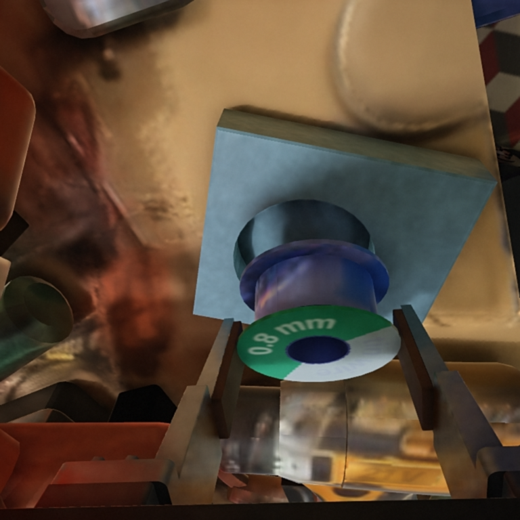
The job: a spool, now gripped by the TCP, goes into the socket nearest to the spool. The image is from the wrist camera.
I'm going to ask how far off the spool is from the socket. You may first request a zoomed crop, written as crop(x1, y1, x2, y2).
crop(180, 110, 480, 410)
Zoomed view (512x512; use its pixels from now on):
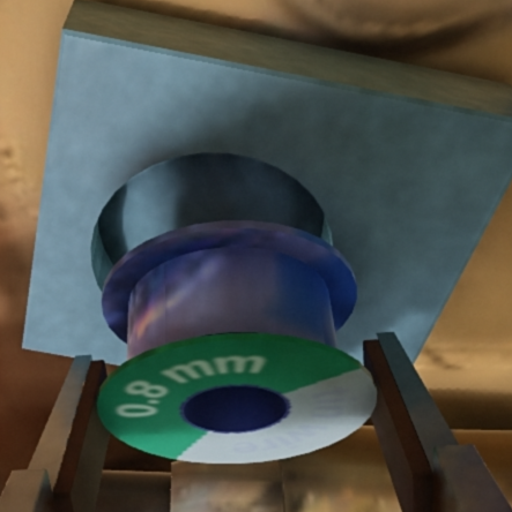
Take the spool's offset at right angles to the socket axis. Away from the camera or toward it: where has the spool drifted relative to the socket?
Toward it
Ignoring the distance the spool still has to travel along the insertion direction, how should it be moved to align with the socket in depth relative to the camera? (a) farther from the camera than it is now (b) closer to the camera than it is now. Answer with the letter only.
a
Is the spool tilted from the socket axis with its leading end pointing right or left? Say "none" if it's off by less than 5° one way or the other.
none
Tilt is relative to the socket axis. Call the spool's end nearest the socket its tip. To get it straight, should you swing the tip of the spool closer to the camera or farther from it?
farther
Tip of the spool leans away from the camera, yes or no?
No
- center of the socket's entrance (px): (210, 259)
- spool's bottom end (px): (227, 299)
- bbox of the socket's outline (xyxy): [90, 153, 332, 348]
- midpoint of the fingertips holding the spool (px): (233, 377)
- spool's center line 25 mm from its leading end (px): (234, 400)
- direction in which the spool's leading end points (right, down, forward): [0.01, -0.80, 0.60]
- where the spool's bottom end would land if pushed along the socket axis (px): (225, 255)
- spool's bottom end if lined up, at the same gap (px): (211, 303)
